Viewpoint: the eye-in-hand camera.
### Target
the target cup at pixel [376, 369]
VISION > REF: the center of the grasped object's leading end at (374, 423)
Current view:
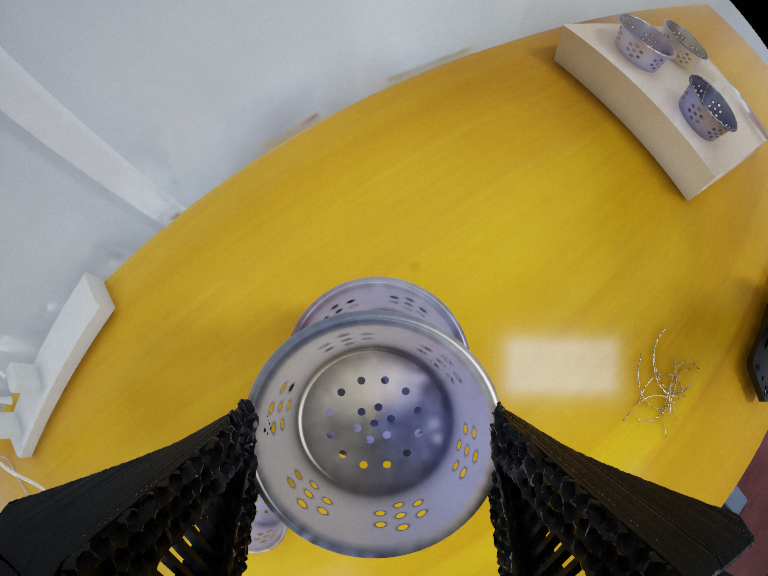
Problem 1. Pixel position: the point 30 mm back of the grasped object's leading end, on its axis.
(373, 440)

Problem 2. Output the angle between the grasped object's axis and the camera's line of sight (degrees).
10 deg

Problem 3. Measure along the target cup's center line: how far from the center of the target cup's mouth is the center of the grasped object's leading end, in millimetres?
Unclear from nearly end-on: probably 0 to 11 mm. A side view would help.

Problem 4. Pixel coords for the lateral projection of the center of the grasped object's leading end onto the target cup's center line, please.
(376, 369)

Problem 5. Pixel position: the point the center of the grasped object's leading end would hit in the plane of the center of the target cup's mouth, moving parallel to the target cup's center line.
(374, 421)

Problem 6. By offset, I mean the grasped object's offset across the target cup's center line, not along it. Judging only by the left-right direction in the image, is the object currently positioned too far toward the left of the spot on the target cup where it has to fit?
Yes

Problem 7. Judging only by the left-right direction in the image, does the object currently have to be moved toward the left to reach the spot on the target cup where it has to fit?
No

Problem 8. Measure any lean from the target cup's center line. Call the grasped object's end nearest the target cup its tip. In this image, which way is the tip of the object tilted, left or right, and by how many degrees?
Left, 4 degrees

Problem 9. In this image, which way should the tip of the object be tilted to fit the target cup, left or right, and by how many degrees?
Right, 4 degrees

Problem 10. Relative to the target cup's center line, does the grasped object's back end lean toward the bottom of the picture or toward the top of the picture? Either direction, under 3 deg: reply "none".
none

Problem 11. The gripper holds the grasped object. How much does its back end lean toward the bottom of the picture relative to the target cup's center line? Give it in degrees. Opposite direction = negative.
-1

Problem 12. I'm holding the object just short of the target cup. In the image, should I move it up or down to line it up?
up

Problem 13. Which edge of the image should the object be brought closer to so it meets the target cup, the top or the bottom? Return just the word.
top
